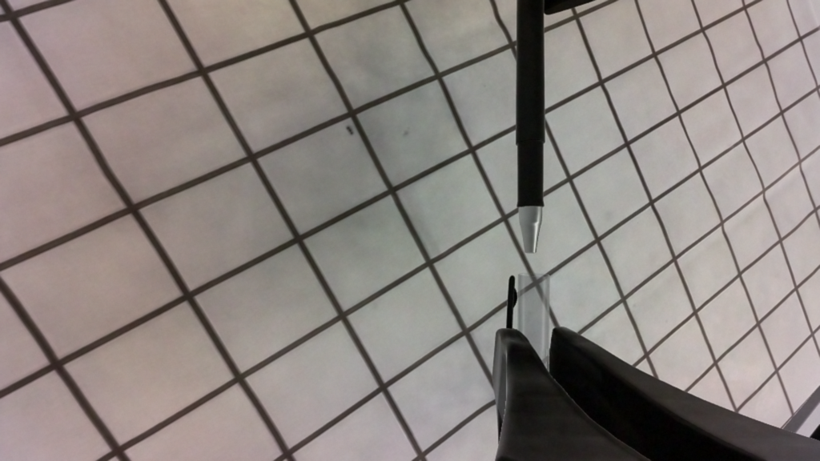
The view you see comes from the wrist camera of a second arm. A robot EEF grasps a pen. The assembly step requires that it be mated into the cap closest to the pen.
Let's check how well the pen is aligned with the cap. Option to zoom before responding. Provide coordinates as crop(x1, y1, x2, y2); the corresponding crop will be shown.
crop(460, 160, 590, 290)
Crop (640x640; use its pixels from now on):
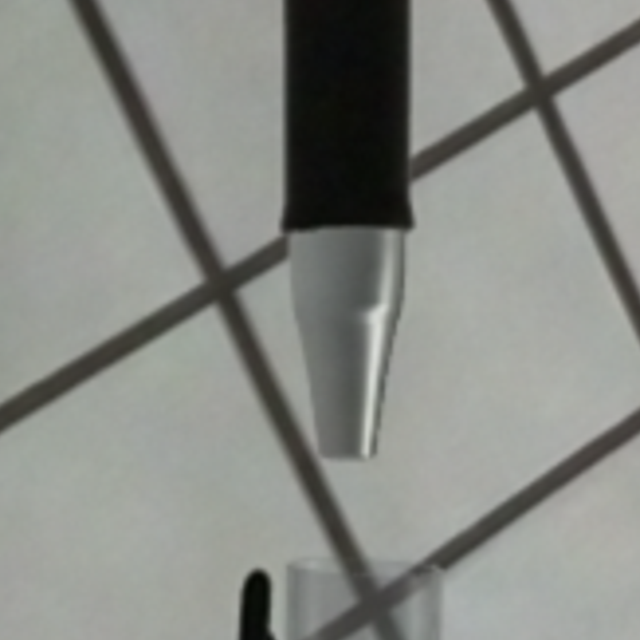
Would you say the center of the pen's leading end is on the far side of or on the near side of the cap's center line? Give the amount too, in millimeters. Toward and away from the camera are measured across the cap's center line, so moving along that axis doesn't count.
Can't tell exactly from this view: probably between 2.0 mm to the near side and 8.0 mm to the far side. A closer look or another angle would help.
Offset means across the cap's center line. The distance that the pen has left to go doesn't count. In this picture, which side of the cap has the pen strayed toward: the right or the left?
It has strayed toward the left.
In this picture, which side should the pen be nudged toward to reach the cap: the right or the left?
It should be nudged toward the right.
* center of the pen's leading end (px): x=346, y=460
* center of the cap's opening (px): x=362, y=566
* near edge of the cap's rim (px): x=363, y=574
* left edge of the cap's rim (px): x=290, y=563
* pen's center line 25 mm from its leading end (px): x=346, y=89
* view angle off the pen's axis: 89°
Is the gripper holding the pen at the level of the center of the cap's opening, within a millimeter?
no
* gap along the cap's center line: 6.8 mm
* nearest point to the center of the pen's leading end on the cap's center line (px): x=363, y=462
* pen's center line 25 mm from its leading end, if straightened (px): x=350, y=87
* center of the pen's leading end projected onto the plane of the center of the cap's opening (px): x=346, y=561
